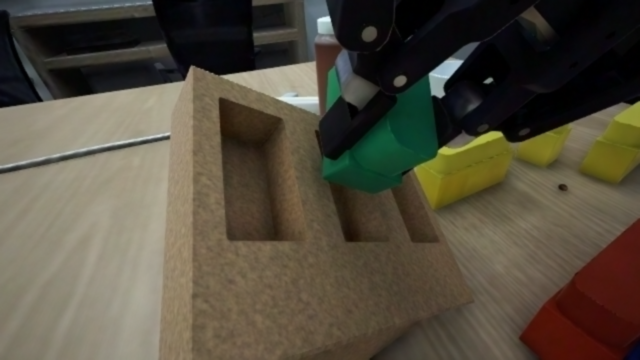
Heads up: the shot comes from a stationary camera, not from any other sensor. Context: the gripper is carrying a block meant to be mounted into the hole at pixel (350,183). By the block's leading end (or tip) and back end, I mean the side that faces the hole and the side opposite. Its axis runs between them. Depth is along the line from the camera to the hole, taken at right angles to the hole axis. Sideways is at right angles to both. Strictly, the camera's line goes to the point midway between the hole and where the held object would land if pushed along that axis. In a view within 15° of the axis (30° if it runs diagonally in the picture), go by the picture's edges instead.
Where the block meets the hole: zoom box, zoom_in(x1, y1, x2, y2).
zoom_in(220, 10, 520, 310)
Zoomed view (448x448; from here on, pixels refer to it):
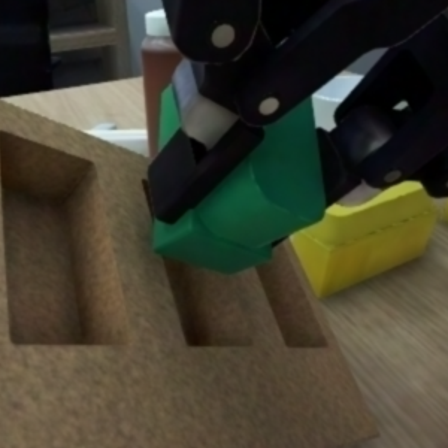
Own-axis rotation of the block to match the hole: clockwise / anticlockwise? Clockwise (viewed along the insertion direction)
anticlockwise
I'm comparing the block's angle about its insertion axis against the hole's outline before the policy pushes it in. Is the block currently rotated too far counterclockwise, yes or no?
No.
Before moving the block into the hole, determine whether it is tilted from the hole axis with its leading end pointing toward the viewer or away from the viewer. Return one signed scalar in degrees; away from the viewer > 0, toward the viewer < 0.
14
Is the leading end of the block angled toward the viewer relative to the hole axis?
no
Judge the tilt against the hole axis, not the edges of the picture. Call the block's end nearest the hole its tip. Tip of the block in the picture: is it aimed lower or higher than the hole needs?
higher
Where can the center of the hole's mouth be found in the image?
(195,259)
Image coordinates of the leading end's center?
(194,181)
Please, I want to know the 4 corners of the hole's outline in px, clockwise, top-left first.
(140,177), (201,198), (254,347), (186,346)
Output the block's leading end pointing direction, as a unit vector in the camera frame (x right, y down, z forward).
[-0.53, 0.30, 0.79]
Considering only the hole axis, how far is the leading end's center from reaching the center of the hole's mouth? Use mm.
14.2 mm
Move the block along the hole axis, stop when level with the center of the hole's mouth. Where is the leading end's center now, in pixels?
(168,204)
